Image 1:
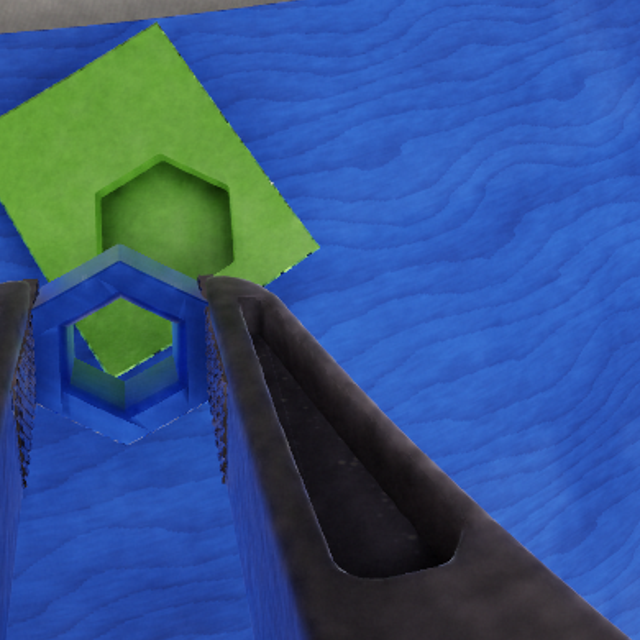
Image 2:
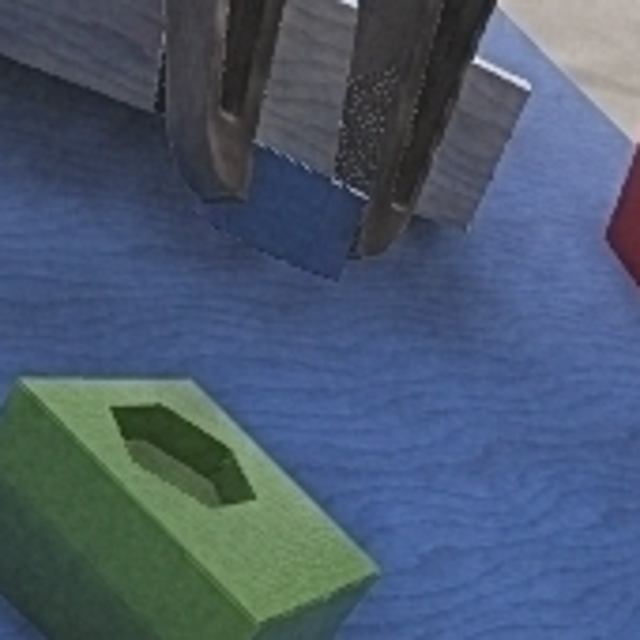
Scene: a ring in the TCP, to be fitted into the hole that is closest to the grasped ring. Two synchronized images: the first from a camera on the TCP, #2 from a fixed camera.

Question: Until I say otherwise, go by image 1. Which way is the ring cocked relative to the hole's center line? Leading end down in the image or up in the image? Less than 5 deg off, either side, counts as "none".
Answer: Up

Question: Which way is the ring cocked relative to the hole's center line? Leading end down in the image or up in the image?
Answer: Up

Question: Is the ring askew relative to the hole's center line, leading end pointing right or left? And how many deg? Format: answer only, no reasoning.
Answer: Left, 6 deg

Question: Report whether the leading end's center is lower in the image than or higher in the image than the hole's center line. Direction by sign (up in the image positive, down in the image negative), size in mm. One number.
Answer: -16

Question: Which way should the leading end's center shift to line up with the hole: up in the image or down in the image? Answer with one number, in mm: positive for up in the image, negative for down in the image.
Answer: +16
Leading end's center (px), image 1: [122, 329]
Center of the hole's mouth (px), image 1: [163, 227]
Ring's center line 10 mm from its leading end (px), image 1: [123, 351]
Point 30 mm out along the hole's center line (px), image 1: [148, 207]
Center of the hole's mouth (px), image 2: [185, 454]
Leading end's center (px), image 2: [267, 247]
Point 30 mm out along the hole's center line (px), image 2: [288, 284]
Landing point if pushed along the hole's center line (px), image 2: [179, 400]
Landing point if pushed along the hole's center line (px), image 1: [142, 323]

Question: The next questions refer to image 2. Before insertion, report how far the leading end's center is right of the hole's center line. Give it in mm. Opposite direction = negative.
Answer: -5

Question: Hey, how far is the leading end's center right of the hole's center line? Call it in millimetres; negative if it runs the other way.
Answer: -5

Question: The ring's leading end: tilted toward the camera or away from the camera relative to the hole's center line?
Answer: Toward
